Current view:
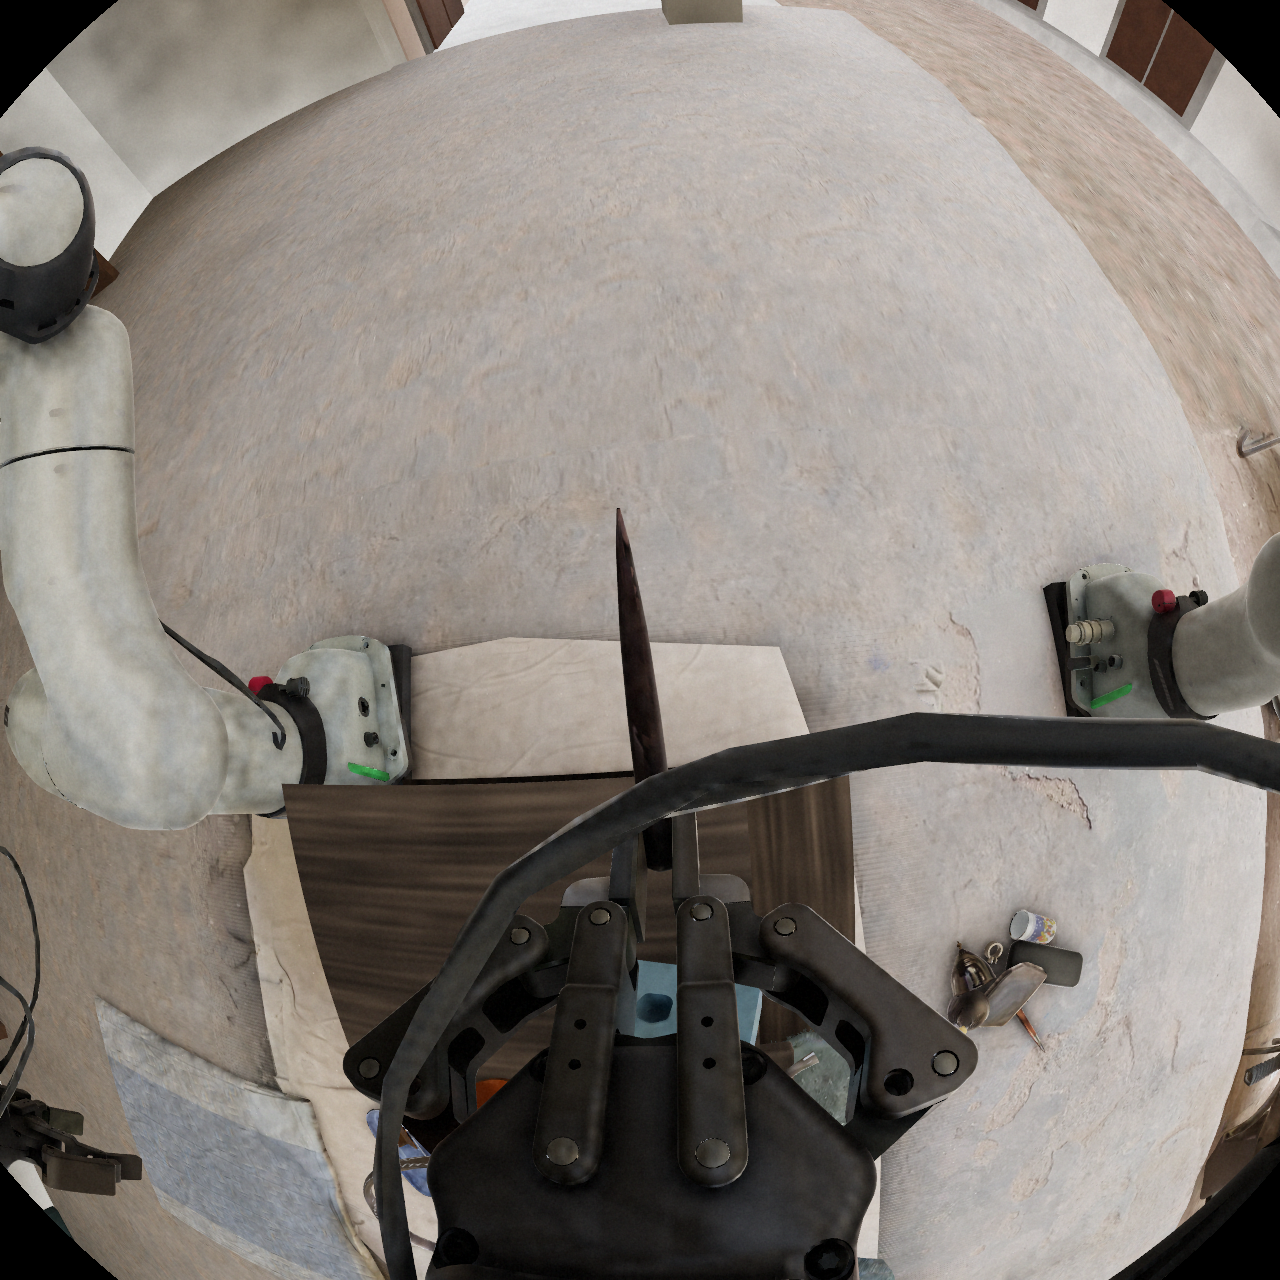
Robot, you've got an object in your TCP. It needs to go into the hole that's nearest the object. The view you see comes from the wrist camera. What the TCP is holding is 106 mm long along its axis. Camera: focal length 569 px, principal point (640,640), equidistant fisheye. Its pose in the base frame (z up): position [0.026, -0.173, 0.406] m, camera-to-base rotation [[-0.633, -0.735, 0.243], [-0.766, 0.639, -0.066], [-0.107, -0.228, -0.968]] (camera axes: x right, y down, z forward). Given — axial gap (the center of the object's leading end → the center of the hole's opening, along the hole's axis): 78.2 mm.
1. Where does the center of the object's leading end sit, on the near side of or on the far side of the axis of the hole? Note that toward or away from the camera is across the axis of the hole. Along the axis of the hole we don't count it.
Near side
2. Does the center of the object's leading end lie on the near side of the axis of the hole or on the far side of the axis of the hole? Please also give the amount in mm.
Near side, 2.0 mm
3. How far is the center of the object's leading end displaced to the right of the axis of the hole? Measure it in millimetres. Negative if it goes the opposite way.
10.1
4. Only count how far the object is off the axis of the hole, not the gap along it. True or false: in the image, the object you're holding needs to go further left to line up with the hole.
True
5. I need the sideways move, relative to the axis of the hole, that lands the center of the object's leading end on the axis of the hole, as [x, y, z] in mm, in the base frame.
[6.3, 8.2, -0.5]
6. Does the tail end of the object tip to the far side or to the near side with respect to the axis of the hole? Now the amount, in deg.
Near side, 10 deg
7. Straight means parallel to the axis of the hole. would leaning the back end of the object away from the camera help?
yes
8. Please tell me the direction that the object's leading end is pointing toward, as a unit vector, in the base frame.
[-0.61, 0.46, -0.64]
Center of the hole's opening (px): (653,1007)
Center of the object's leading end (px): (662,858)
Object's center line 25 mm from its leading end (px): (655,799)
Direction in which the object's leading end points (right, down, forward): [0.11, 0.89, 0.44]
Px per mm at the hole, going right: 2.6
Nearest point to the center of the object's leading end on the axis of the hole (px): (629,859)
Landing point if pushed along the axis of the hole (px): (680,1007)
